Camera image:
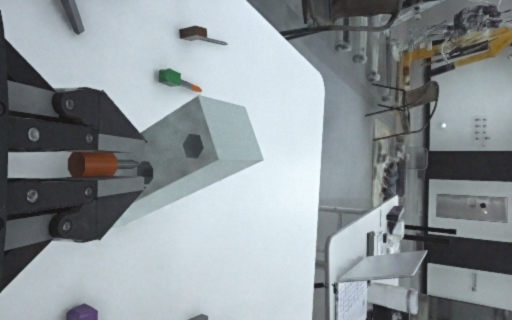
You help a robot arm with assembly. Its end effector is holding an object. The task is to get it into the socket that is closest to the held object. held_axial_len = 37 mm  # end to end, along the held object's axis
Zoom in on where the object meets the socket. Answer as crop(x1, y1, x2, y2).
crop(50, 80, 190, 220)
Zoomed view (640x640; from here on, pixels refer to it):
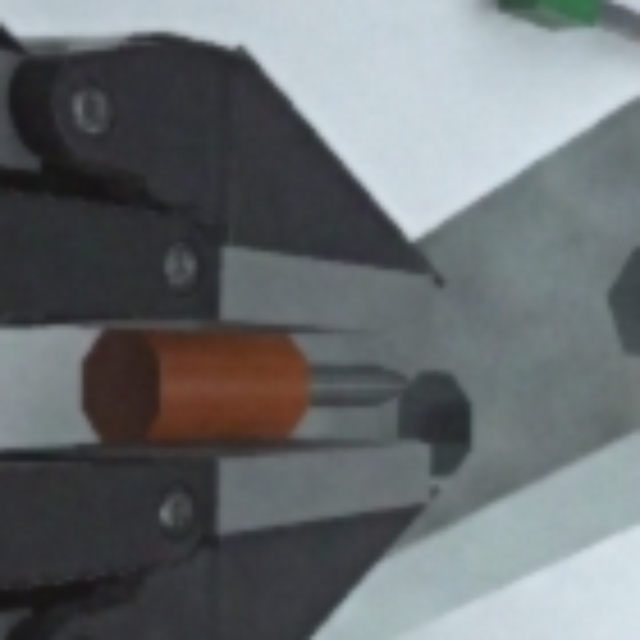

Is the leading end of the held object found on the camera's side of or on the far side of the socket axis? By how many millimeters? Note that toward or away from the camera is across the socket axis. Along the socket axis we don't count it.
camera's side, 4 mm

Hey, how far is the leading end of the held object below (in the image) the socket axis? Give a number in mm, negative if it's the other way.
-5

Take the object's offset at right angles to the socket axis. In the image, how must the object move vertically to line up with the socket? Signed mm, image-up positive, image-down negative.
-5 mm

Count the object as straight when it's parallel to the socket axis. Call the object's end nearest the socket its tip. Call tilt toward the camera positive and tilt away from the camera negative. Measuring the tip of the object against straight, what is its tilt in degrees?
-3°

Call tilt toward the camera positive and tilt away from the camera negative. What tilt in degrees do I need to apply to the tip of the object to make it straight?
+3°

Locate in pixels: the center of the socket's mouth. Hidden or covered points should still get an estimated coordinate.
(434, 425)

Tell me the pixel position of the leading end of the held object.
(406, 385)

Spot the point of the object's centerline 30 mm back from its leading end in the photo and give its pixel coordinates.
(182, 386)

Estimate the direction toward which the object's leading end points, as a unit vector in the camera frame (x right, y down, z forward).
[0.46, 0.01, 0.89]

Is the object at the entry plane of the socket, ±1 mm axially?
no

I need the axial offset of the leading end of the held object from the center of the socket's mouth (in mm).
8 mm

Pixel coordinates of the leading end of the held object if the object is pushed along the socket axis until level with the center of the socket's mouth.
(457, 384)
